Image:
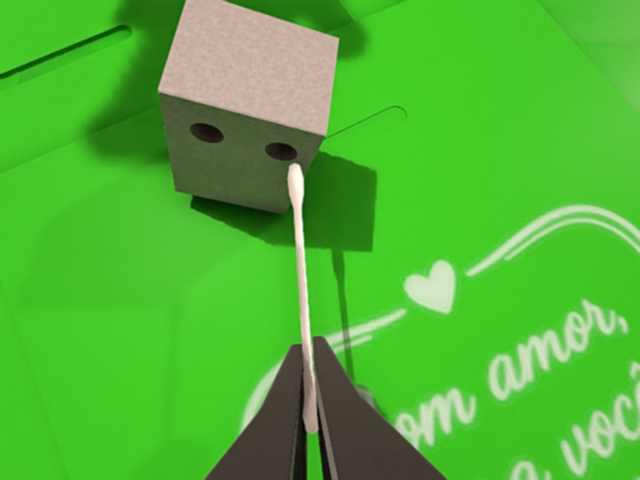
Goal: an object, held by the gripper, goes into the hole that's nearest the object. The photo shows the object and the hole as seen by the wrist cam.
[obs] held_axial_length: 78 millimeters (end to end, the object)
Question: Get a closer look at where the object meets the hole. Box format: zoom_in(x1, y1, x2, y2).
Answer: zoom_in(250, 120, 380, 250)
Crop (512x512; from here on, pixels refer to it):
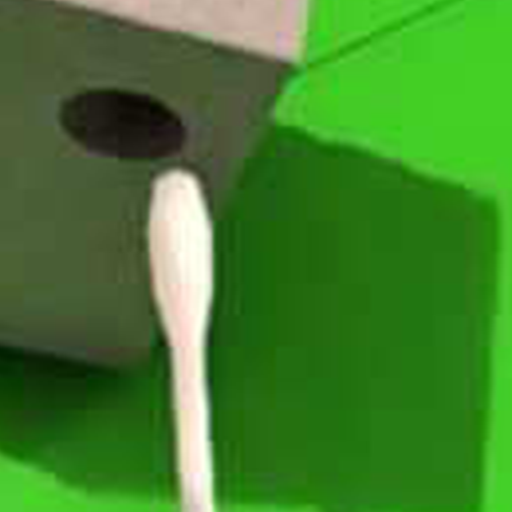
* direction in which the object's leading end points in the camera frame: [-0.08, -0.94, 0.32]
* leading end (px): (175, 169)

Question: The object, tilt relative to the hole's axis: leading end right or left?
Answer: left
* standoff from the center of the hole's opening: 1.5 mm

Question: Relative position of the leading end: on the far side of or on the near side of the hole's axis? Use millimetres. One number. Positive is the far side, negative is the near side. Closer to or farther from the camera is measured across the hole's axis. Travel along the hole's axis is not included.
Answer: 2.6

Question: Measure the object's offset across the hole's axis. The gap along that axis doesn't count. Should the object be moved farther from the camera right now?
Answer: No
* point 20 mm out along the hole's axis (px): (82, 355)
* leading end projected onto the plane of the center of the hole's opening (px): (177, 153)
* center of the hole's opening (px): (122, 126)
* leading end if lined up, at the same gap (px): (120, 142)
